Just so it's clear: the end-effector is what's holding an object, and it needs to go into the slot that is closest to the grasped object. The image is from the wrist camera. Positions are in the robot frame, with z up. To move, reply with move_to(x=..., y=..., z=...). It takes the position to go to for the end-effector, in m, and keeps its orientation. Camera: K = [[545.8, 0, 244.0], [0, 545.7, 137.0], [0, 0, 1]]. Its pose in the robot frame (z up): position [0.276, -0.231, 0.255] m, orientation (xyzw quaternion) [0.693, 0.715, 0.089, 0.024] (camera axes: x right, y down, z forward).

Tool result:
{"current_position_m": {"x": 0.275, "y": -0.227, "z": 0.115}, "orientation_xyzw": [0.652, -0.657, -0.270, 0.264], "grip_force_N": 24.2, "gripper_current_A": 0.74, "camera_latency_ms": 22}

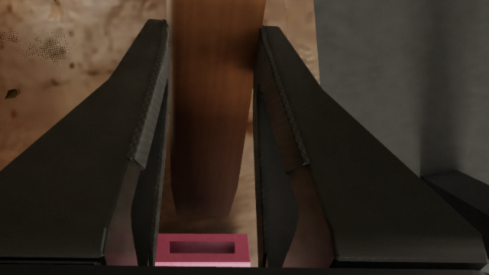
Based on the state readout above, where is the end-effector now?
{"x": 0.275, "y": -0.227, "z": 0.115}
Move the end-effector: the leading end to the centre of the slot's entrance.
move_to(x=0.298, y=-0.226, z=0.087)
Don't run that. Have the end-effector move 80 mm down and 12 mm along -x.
move_to(x=0.263, y=-0.227, z=0.035)
